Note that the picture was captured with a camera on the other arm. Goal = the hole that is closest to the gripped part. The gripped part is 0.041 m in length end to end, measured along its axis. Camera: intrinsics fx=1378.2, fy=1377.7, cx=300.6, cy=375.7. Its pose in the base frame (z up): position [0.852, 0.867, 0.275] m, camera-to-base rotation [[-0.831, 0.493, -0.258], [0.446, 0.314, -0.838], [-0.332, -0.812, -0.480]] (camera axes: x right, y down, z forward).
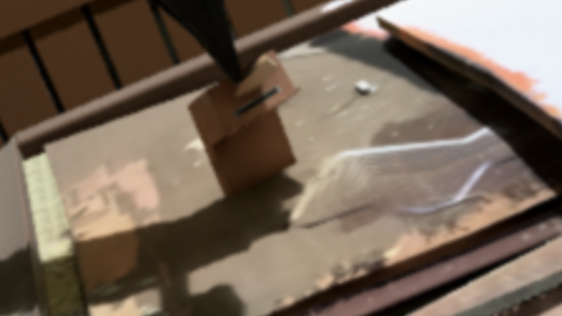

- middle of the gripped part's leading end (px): [250, 89]
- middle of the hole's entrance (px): [256, 101]
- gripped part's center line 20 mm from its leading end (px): [258, 73]
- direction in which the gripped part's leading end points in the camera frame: [-0.22, 0.18, 0.96]
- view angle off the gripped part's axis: 25°

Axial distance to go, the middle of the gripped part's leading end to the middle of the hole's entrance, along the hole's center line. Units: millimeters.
Unclear from this far: roughly 0 to 18 mm. A closer look would settle it.
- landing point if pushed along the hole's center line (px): [249, 89]
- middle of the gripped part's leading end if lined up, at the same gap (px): [257, 100]

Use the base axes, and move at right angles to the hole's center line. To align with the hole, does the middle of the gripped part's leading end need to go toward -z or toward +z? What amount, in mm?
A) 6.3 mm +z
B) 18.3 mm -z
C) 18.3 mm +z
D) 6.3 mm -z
D

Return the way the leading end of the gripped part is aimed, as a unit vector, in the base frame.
[0.02, -0.84, -0.54]

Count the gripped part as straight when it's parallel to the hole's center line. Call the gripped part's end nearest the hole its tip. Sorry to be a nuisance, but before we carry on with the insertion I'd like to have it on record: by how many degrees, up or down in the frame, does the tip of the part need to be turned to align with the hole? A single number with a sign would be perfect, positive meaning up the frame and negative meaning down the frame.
+11°

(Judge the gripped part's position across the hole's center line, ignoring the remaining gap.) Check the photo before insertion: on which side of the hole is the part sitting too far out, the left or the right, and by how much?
The left, 3.7 mm

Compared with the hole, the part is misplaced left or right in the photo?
Left

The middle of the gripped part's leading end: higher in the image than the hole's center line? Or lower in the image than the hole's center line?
higher

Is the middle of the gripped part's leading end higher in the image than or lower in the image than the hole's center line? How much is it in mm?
5.7 mm higher

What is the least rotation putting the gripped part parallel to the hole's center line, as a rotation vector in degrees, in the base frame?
[-11, 1, -1]

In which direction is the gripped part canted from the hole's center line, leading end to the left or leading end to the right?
right
